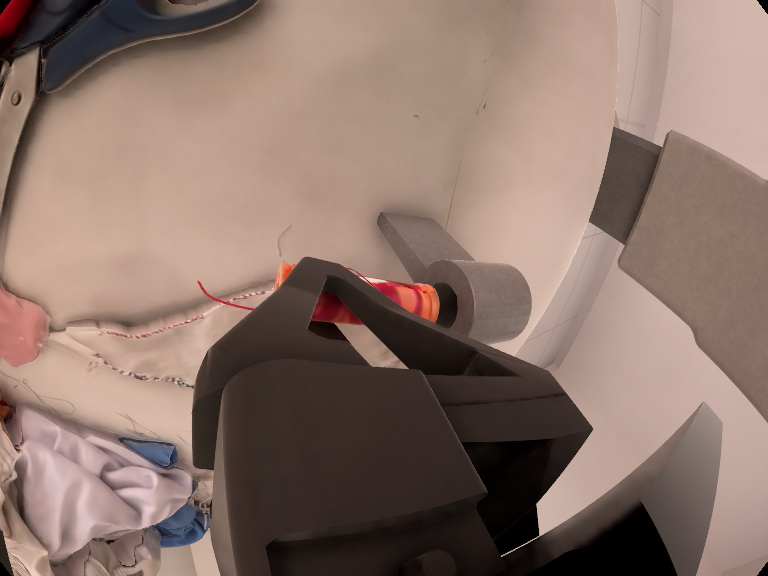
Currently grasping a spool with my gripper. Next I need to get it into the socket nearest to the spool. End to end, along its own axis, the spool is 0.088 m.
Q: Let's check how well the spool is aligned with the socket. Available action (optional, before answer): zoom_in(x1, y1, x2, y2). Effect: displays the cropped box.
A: zoom_in(290, 230, 500, 440)
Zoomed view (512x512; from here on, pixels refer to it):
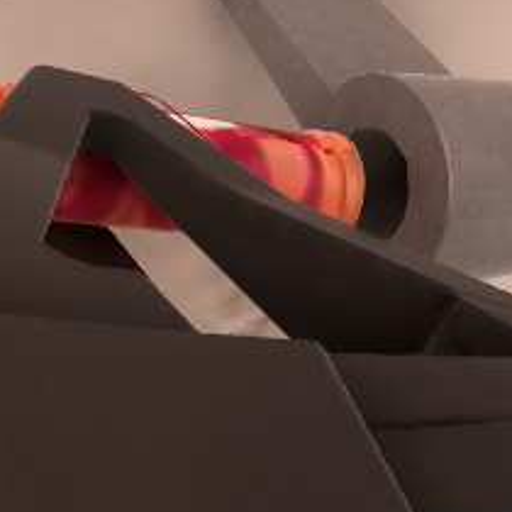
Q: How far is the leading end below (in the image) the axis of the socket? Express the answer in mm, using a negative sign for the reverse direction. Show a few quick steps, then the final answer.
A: Leading end at (334, 190), socket at (369, 185)
Gap along the axis ≈ 7.3 mm
Pushed straight in, it lands at (367, 188)
Its miss has a component of 3.2 px down in the image
Scale that way ≈ 5.84 px/mm
Offset = 3.2 / 5.84 = 0.5 mm
=> 0.5
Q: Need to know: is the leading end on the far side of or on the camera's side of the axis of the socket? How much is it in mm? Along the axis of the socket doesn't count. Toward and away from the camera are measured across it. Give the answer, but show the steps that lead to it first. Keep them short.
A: Leading end at (334, 190), socket at (369, 185)
Gap along the axis ≈ 7.3 mm
Pushed straight in, it lands at (367, 188)
Its miss has a component of 1.6 px away from the camera
Scale that way ≈ 3.74 px/mm
Offset = 1.6 / 3.74 = 0.4 mm
=> Far side, 0.4 mm
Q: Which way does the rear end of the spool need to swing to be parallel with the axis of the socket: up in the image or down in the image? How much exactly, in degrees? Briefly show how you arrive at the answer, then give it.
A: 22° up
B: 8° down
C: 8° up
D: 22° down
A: Leading end at (334, 190)
30 mm back along its center line: (166, 170)
If it were straight, that would be at (171, 199)
The difference has a component of 28.8 px up in the image
At about 6.78 px/mm, that's 28.8 / 6.78 = 4.2 mm
Its rear end leans asin(4.2 / 30) = 8° that way, so its leading end points down in the image
=> B
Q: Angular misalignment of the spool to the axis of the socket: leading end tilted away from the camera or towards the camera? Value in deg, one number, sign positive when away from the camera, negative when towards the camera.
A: -3
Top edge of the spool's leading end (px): (337, 134)
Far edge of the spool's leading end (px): (304, 192)
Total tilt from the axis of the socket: 9°
